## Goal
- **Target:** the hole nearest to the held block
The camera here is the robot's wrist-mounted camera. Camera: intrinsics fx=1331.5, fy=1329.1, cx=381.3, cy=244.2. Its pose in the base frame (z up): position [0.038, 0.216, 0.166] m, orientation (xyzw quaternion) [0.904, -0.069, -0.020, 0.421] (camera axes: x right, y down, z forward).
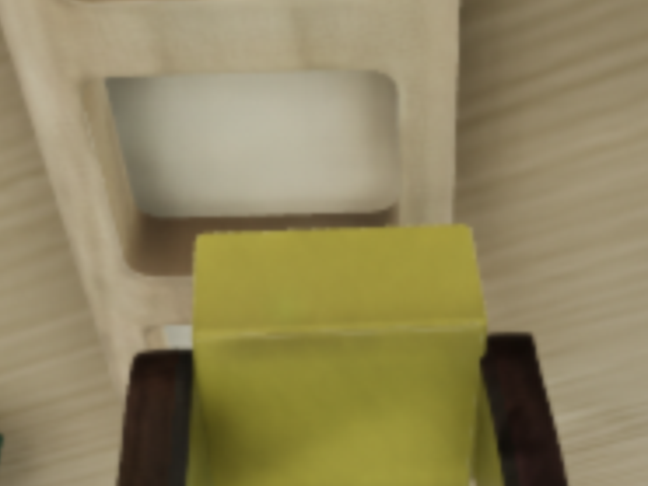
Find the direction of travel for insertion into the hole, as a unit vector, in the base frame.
[0.00, 0.00, -1.00]
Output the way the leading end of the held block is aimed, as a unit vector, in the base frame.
[-0.07, -0.11, -0.99]
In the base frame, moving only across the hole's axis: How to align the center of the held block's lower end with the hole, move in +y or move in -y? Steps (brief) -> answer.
Move right ≈ -10.9 mm, along [0.98, -0.21, 0.00]
Move away from the camera ≈ 0.5 mm, along [-0.21, -0.98, 0.00]
y: -10.9 × -0.21 + 0.5 × -0.98 = 1.8 mm
Answer: +y
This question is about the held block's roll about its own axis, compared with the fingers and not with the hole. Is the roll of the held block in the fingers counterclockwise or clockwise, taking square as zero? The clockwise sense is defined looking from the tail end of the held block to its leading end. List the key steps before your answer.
Across its leading end, its midline runs from (204, 322) to (462, 312)
Square in the fingers, that would run from (204, 327) to (462, 308)
So it's rolled about 3° clockwise
Answer: Clockwise
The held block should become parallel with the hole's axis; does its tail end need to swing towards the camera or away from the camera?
Away
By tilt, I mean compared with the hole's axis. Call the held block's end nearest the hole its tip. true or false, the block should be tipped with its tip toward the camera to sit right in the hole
true
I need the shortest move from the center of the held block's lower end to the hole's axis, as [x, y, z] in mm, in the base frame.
[-10.8, 1.8, 0.0]
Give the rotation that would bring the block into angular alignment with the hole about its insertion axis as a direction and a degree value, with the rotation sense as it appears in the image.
anticlockwise 2 deg
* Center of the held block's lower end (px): (334, 317)
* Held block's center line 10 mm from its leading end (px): (338, 379)
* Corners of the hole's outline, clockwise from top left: (75, 78), (399, 69), (401, 271), (128, 278)
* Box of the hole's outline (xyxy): [75, 69, 401, 278]
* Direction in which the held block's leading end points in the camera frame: [-0.08, -0.68, 0.73]
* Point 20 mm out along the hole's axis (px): (245, 301)
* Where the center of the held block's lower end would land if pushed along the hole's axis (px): (334, 183)
